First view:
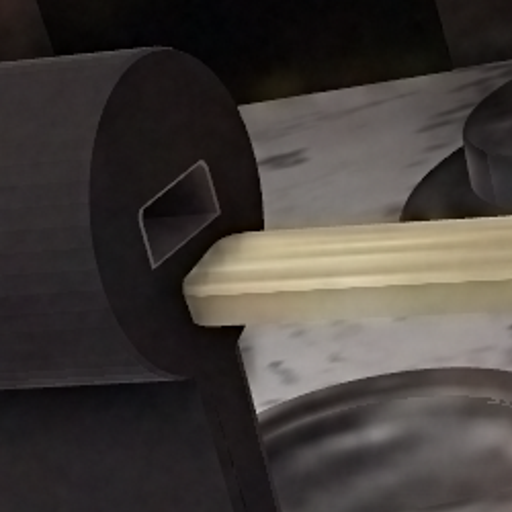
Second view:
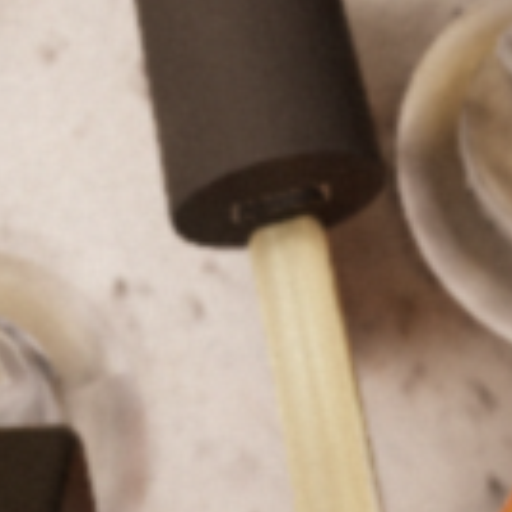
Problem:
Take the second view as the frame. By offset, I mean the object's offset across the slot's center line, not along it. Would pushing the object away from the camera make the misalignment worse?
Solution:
Yes
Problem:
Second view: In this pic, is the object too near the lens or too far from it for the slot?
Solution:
Too far
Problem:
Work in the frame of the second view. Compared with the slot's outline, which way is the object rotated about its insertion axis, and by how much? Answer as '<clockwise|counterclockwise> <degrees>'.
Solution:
counterclockwise 8
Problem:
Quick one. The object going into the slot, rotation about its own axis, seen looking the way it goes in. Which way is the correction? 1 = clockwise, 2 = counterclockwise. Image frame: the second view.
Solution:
1
